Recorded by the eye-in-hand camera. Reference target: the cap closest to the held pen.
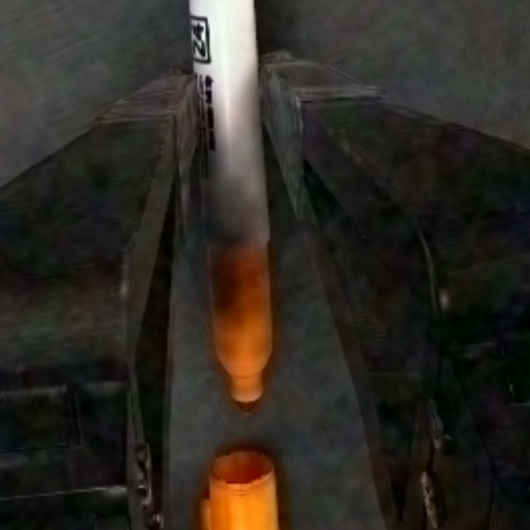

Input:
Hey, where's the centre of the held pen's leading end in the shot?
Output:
[247, 413]

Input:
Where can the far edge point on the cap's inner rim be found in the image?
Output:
[240, 452]

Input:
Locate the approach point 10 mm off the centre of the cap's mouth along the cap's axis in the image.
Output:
[238, 417]

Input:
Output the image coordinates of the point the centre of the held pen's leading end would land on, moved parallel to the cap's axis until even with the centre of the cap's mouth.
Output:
[251, 474]

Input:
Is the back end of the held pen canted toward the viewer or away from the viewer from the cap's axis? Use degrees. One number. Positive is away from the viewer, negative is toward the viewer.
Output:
-11

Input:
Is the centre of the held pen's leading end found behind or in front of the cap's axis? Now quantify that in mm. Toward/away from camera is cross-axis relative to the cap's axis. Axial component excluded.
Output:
in front, 3 mm

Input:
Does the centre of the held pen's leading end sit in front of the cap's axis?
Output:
yes

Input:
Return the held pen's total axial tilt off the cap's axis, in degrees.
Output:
11 deg
